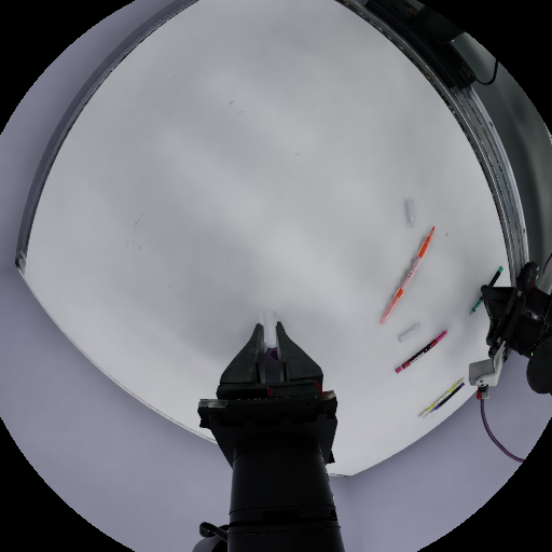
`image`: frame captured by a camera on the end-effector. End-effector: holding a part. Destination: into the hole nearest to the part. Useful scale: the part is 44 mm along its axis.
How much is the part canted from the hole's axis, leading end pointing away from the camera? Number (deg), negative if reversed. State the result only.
0
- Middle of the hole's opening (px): [278, 355]
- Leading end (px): [270, 343]
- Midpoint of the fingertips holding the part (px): [269, 334]
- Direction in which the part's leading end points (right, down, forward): [0.04, 0.83, 0.56]
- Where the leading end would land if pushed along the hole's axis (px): [271, 354]
